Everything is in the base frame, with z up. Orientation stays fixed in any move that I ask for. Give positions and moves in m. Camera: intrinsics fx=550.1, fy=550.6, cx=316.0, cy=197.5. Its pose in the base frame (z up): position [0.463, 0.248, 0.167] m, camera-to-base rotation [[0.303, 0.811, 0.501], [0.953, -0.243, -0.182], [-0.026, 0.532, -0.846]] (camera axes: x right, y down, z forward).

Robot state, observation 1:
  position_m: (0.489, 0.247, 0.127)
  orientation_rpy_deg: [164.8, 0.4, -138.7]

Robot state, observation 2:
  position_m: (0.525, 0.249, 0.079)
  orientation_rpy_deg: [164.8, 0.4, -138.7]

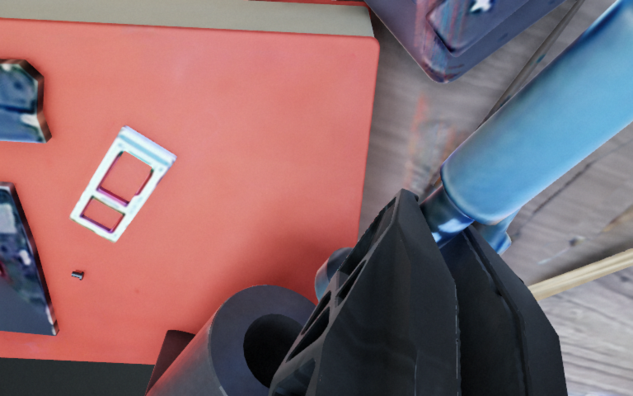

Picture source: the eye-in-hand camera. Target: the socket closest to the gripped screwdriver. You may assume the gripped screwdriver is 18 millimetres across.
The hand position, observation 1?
(0.489, 0.247, 0.127)
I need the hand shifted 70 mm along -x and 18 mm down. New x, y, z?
(0.455, 0.249, 0.061)
